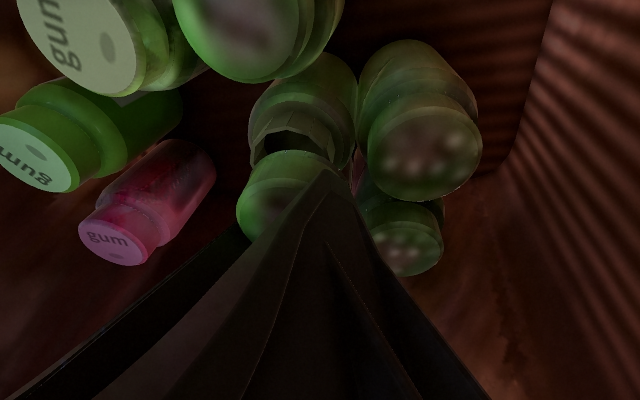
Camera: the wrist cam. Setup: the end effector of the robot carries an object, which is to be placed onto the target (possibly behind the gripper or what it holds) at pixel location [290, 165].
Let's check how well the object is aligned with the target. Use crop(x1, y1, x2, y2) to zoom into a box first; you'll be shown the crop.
crop(190, 80, 390, 280)
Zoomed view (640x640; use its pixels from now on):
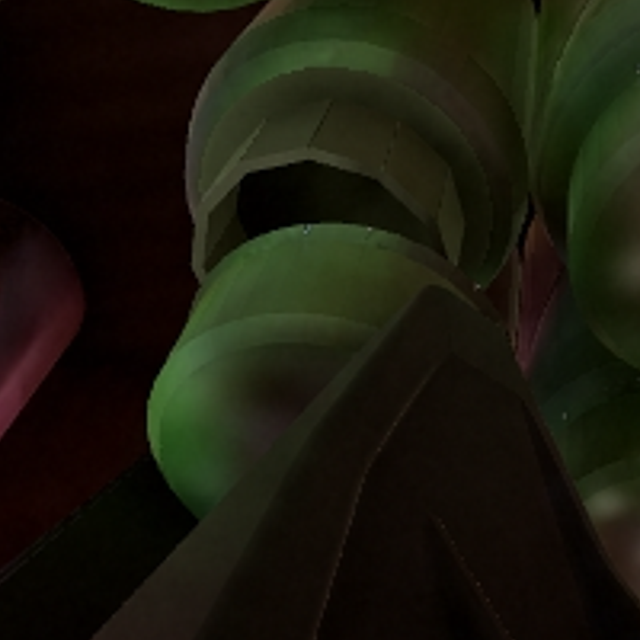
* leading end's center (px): (349, 370)
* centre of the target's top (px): (320, 273)
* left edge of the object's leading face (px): (188, 315)
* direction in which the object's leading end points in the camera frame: [0.12, -0.63, 0.76]
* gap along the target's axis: 8 mm
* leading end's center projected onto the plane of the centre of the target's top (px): (362, 330)
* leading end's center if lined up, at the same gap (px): (305, 311)
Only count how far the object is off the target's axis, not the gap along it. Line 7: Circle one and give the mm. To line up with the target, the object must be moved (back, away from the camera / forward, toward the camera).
Forward, toward the camera, 6 mm
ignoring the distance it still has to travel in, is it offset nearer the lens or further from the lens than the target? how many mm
further from the lens, 6 mm
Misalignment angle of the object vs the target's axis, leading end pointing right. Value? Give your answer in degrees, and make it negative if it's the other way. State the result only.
0
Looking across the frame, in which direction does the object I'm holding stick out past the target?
To the right.
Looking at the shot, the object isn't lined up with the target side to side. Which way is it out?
Right
